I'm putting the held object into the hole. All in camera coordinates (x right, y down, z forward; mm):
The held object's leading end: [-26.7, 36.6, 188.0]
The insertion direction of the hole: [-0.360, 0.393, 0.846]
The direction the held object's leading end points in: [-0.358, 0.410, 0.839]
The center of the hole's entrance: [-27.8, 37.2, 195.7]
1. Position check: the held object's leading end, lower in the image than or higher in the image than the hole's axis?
Lower
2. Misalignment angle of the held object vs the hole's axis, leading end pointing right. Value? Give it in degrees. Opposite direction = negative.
0
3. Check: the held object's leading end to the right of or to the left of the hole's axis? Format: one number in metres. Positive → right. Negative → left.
-0.002
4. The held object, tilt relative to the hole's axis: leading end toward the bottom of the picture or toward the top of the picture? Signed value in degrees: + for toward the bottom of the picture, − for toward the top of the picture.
1
